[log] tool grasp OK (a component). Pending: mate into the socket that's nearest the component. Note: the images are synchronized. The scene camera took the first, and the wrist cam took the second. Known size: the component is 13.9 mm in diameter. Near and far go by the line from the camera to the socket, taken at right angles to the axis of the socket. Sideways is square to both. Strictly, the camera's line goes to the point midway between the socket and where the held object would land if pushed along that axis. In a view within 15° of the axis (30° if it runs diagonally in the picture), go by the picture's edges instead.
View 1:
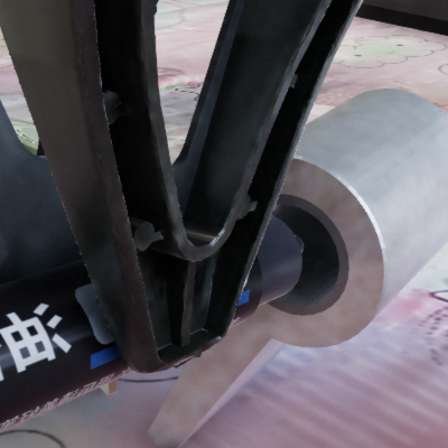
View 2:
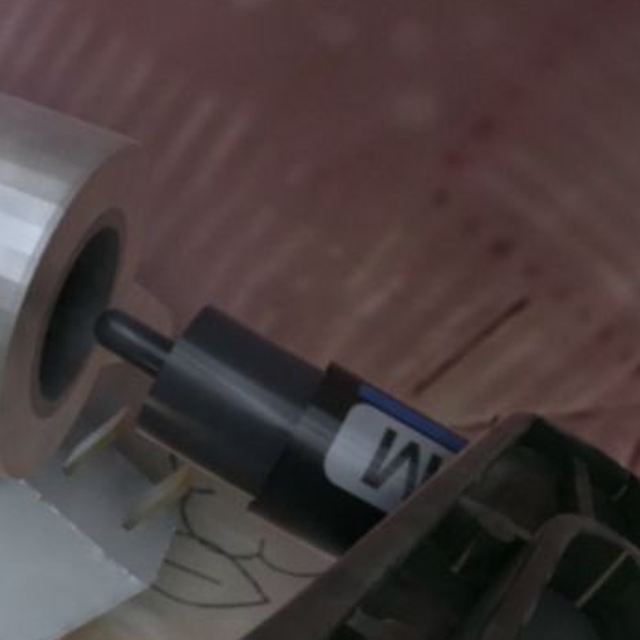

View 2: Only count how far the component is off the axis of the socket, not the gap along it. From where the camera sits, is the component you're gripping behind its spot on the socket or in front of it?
In front
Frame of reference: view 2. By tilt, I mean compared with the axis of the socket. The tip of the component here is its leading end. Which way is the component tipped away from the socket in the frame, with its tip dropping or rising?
rising
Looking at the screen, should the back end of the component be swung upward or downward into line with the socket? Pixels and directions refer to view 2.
upward
